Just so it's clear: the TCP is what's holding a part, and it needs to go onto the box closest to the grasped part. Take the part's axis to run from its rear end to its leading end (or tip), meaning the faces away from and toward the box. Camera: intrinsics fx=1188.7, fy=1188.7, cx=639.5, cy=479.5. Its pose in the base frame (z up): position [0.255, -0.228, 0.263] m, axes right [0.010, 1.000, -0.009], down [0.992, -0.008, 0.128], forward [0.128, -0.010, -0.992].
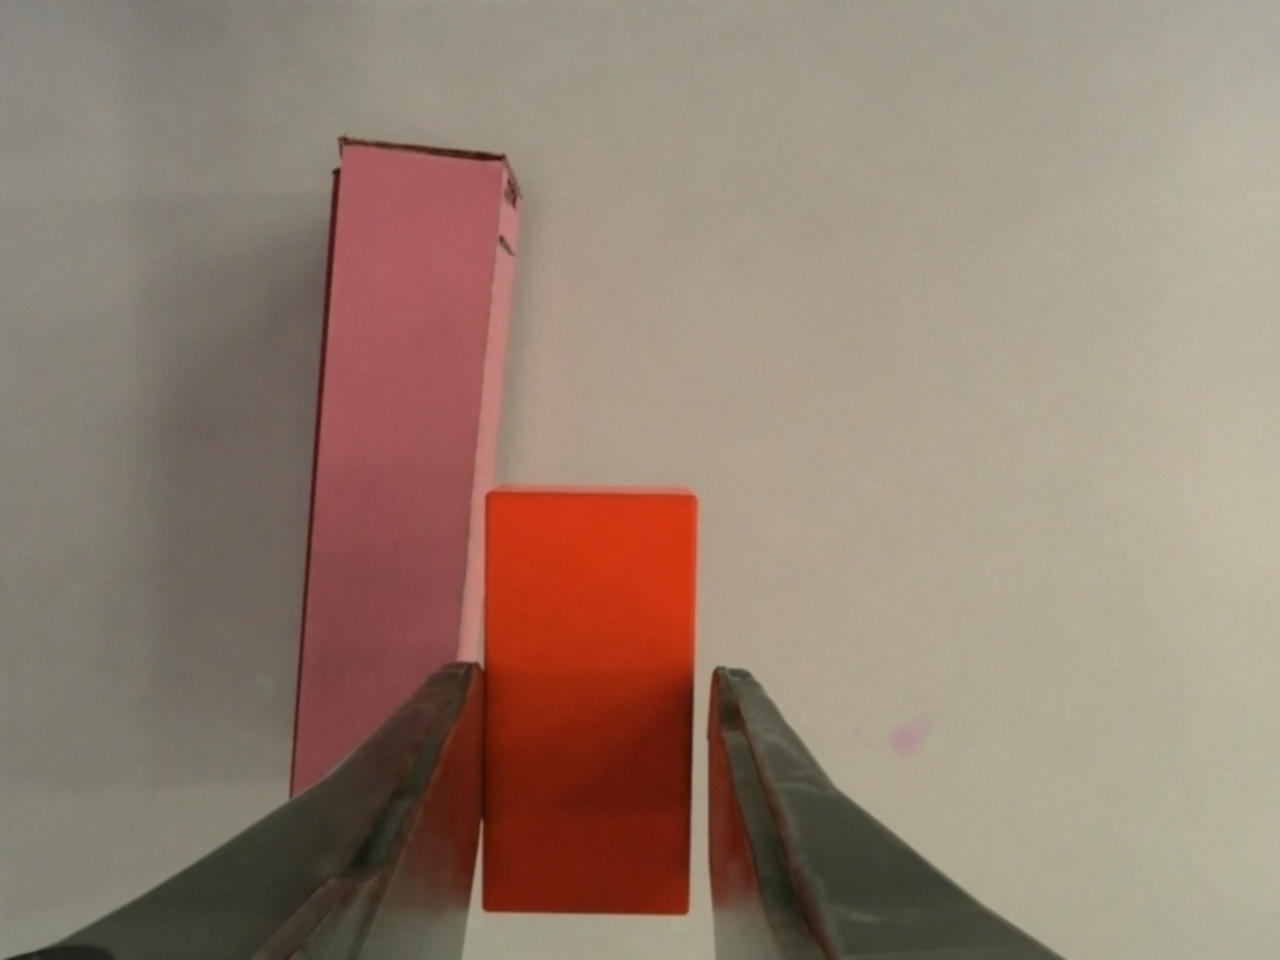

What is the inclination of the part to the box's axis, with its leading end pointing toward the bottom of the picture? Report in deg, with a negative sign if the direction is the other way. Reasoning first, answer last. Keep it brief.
Leading end at (592, 680)
10 mm back along its center line: (589, 700)
If it were straight, that would be at (588, 705)
The difference has a component of 4.9 px toward the top of the picture
At about 8.1 px/mm, that's 4.9 / 8.1 = 0.6 mm
Its rear end leans asin(0.6 / 10) = 3° that way, so its leading end points toward the bottom of the picture
So: 3

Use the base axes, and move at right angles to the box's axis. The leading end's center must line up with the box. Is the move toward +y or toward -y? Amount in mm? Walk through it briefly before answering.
Move to the right ≈ -33.8 mm, along [0.01, 1.00, 0.00]
Move toward the bottom of the picture ≈ -9.7 mm, along [1.00, -0.01, 0.00]
y: -33.8 × 1.0 + -9.7 × -0.01 = -33.7 mm
So: 33.7 mm -y

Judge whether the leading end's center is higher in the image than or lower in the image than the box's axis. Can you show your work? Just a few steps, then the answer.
Leading end at (592, 680), box at (385, 554)
Gap along the axis ≈ 33.6 mm
Pushed straight on, it lands at (603, 616)
Its miss has a component of 61.5 px toward the bottom of the picture
Scale that way ≈ 6.31 px/mm
Offset = 61.5 / 6.31 = 9.7 mm
So: Lower

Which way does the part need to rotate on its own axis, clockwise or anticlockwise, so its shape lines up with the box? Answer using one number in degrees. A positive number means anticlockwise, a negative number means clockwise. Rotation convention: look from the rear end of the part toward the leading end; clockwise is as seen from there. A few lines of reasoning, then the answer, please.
Across its leading end, its midline runs from (496, 678) to (689, 682)
Matched to the box, that would run from (496, 669) to (688, 691)
So it's rolled about 5° anticlockwise
So: -5

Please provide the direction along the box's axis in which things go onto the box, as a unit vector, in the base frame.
[0.00, 0.00, -1.00]

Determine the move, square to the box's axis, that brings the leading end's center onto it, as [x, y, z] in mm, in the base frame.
[-10.1, -33.7, 0.0]
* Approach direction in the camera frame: [0.01, -0.13, 0.99]
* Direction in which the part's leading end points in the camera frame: [0.00, -0.07, 1.00]
